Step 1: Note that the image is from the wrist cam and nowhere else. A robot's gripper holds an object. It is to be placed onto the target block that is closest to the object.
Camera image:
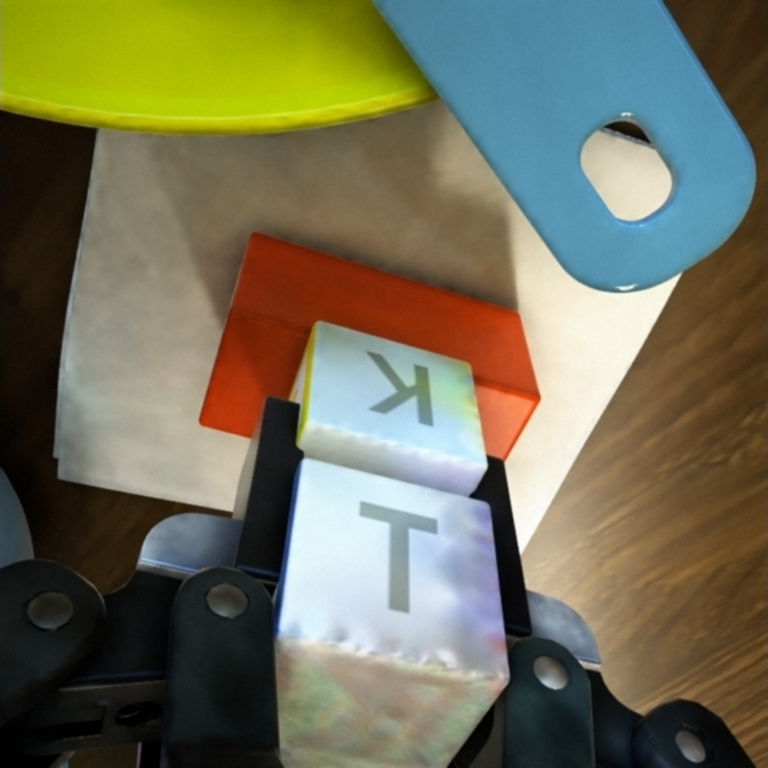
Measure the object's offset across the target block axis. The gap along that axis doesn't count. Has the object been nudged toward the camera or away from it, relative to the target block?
Away from it
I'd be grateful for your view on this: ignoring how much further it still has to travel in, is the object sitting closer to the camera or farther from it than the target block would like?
farther
